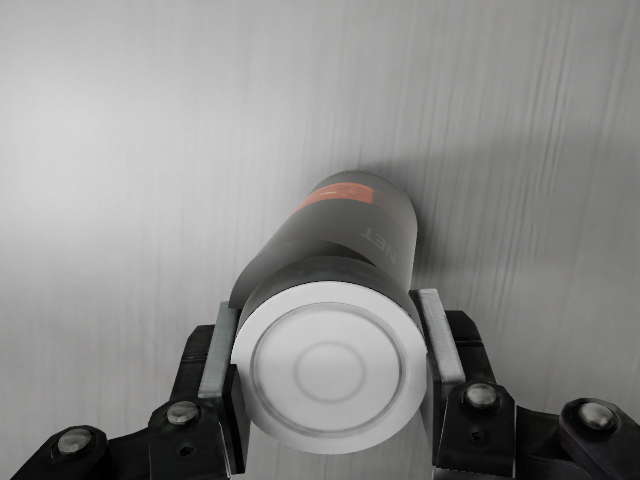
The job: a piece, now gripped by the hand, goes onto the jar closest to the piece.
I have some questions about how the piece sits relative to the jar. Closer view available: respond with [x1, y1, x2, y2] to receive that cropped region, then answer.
[140, 120, 500, 480]
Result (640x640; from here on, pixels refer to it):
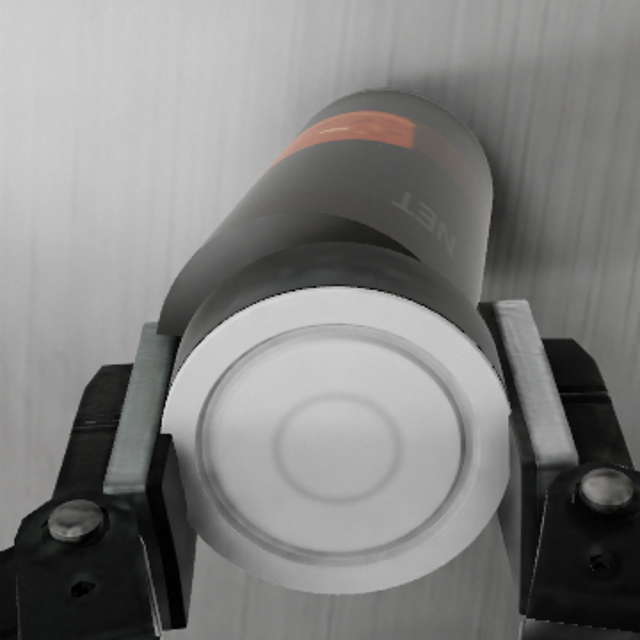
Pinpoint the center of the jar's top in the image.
(309, 366)
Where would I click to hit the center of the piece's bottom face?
(337, 392)
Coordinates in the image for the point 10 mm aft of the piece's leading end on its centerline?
(337, 436)
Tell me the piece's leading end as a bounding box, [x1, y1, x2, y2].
[174, 242, 502, 529]
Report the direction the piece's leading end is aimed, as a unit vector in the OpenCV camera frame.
[0.01, -0.38, 0.93]
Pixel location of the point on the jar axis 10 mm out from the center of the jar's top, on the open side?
(295, 399)
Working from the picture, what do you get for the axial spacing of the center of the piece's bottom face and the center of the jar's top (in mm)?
3.8 mm
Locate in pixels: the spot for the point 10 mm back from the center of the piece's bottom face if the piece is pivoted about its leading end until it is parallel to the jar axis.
(325, 428)
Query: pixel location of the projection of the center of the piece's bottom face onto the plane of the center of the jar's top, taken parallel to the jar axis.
(341, 380)
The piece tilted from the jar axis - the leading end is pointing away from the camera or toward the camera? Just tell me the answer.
toward
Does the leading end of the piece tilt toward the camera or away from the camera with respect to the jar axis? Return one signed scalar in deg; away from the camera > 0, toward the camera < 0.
-3
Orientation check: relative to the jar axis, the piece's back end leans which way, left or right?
right
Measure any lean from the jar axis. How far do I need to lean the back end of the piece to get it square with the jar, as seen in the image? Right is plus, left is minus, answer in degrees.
-10°
